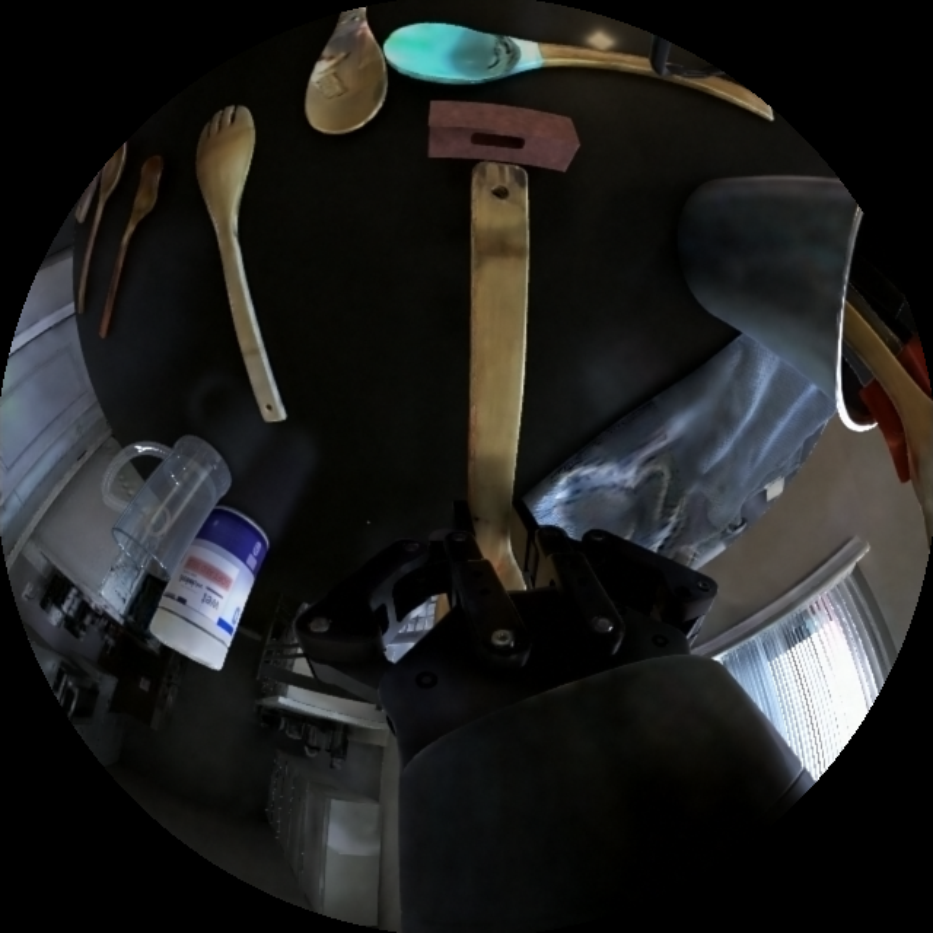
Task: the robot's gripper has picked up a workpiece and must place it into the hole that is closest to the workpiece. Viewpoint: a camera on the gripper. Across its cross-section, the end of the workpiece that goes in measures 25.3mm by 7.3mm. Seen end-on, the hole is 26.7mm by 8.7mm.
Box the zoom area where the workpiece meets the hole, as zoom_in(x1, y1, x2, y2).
zoom_in(350, 60, 620, 330)
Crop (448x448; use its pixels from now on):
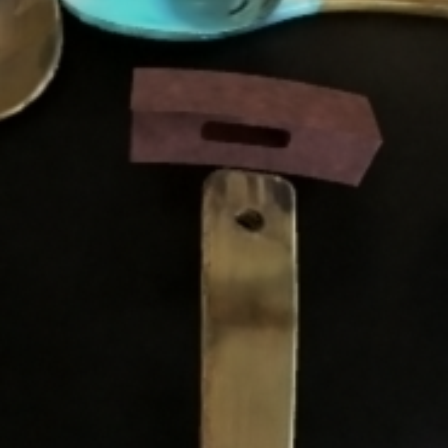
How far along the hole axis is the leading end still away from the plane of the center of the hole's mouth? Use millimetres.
21 mm
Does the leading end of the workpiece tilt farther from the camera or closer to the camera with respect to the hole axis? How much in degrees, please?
15° closer
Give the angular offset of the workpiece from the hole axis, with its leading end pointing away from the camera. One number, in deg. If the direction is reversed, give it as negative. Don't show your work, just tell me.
-15
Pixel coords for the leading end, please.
[249, 175]
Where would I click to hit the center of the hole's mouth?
[246, 134]
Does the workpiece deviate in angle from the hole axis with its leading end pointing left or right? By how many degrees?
4° right
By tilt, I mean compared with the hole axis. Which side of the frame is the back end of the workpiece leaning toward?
Left
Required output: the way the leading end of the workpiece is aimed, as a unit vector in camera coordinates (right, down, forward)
[0.02, -0.94, -0.34]
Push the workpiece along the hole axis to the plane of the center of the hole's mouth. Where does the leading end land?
[245, 135]
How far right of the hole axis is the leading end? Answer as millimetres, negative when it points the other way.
0
